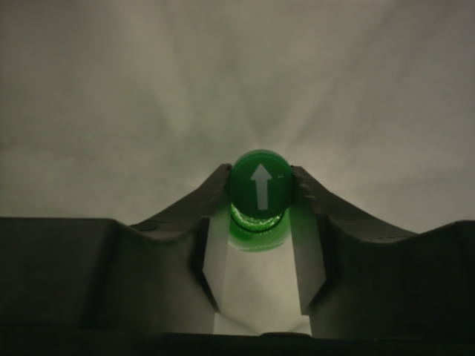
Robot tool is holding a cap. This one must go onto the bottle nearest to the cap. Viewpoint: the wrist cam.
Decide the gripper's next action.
Swing the cap's back end 20° toward the top of the picture, pivoting on its lower end. Shift the cap 2 mm left and 9 mm toward the bottom of the picture. Then guide it straight on.

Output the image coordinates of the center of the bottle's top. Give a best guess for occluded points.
(256, 201)

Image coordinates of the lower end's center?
(261, 181)

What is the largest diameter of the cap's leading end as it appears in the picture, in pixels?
65

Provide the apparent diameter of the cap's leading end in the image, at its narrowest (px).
63

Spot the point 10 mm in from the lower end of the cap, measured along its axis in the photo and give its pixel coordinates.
(261, 186)

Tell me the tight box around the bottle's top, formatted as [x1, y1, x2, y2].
[231, 176, 282, 227]

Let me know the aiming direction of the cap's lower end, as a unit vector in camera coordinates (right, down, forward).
[0.05, -0.20, 0.98]

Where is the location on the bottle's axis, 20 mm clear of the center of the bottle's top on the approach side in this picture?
(257, 197)

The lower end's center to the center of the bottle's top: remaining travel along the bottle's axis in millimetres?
Unclear from nearly end-on: about 0 to 16 mm. A look from the side would help.

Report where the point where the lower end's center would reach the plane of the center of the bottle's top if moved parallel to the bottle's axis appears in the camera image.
(260, 183)

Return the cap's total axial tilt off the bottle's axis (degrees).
20

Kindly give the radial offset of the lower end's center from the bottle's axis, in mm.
9
